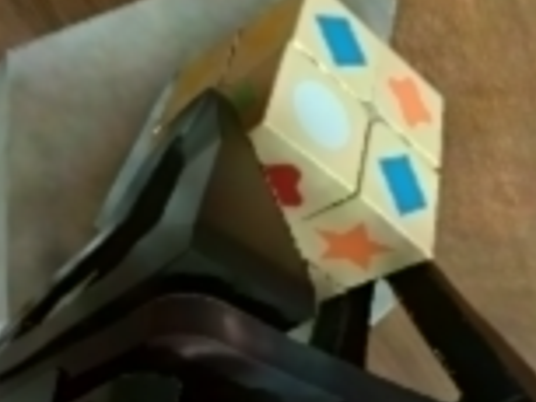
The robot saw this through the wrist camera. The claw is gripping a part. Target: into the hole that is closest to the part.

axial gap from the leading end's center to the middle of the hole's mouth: 8 mm
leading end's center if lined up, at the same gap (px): (233, 187)
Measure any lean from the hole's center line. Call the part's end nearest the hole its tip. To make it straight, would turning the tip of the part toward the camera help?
No
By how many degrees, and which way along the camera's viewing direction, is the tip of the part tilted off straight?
12° toward the camera
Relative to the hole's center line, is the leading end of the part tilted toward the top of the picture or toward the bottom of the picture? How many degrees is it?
down, 2 degrees
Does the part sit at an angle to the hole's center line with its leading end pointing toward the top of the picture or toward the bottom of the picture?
down
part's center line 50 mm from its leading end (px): (372, 109)
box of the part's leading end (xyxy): [116, 68, 308, 318]
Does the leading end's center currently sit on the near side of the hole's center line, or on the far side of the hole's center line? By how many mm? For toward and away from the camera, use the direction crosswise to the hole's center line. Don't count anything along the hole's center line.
near side, 3 mm
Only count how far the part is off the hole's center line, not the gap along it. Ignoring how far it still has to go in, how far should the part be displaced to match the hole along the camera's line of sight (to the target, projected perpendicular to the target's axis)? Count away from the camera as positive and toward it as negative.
+3 mm
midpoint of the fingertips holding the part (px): (287, 168)
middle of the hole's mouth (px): (217, 194)
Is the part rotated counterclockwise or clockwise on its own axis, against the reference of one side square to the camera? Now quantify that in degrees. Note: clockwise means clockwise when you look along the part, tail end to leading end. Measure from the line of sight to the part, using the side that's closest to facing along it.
counterclockwise, 33 degrees
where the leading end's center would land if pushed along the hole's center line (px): (208, 198)
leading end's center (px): (224, 190)
